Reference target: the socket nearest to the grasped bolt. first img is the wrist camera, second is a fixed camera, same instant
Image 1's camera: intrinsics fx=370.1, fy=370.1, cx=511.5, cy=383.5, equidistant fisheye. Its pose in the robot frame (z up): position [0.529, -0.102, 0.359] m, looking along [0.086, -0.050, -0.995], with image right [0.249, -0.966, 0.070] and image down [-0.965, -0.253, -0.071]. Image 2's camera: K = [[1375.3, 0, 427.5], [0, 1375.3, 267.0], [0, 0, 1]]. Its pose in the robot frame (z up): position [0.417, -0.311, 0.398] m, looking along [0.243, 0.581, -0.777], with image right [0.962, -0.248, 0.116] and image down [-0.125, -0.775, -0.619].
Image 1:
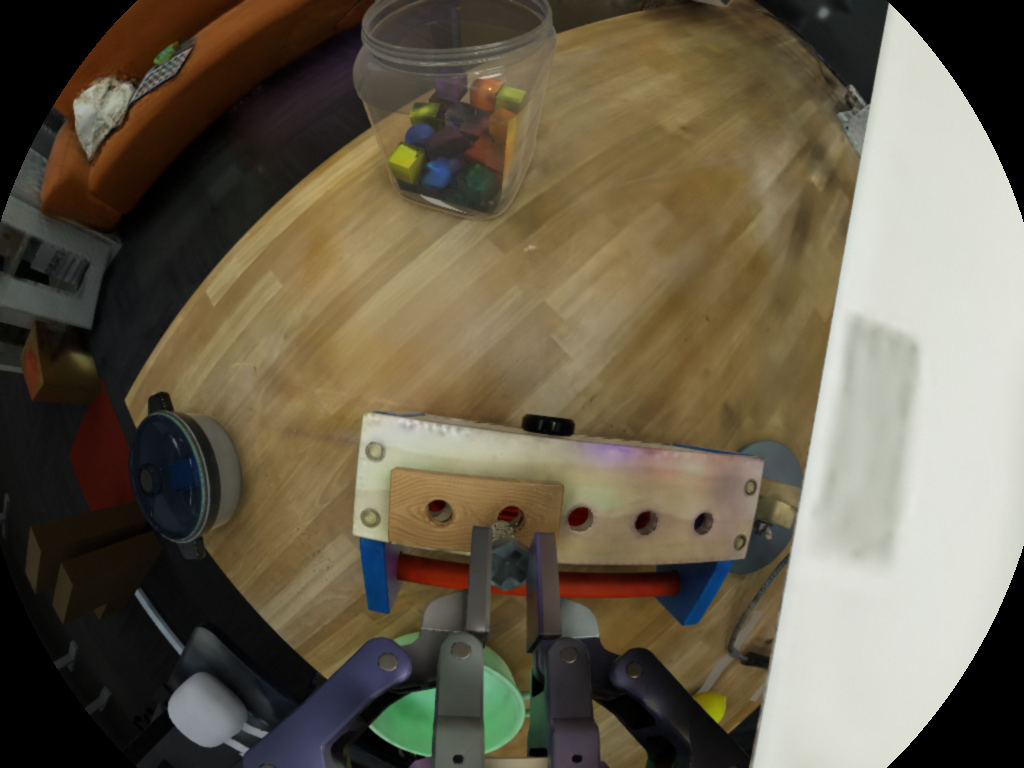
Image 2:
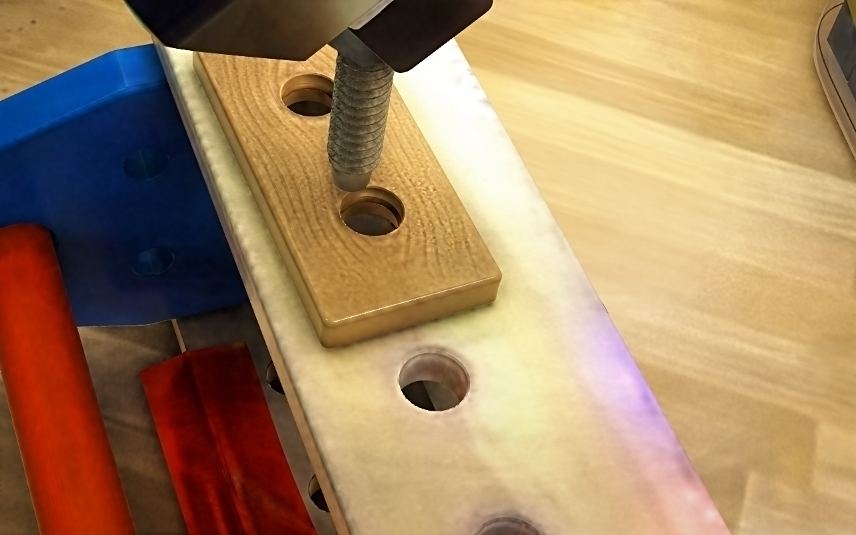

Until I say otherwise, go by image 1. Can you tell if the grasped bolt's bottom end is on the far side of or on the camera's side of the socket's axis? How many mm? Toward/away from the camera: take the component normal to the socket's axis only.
1.6 mm to the far side

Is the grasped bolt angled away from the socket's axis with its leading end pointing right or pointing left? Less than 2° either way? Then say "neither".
neither

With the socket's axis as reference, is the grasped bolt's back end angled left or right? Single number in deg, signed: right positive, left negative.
+1

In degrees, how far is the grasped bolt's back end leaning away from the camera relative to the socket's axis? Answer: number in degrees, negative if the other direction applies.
-1

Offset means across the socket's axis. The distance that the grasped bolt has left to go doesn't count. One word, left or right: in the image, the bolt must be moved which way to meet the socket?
right

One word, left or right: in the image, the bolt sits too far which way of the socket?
left

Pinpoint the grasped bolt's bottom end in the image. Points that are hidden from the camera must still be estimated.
(500, 527)

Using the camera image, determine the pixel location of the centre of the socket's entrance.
(511, 519)

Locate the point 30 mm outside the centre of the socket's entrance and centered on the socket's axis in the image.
(516, 539)

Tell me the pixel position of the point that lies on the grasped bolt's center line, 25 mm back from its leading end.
(503, 544)

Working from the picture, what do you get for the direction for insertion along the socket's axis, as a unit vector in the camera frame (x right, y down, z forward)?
[-0.07, 0.07, 1.00]

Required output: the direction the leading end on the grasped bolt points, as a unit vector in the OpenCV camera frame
[-0.08, 0.08, 0.99]

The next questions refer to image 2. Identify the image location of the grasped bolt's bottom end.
(350, 178)

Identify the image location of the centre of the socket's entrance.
(371, 210)

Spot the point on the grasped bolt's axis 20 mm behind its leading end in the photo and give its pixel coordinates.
(359, 112)

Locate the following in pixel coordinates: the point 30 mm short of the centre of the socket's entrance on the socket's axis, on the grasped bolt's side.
(384, 110)

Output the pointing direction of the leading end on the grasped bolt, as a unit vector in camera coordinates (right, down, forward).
[-0.13, 0.61, 0.78]

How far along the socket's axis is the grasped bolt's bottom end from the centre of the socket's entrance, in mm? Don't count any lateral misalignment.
5.4 mm

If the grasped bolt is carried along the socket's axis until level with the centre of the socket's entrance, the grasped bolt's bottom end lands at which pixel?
(348, 195)

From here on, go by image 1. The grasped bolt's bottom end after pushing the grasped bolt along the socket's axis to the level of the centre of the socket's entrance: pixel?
(500, 524)
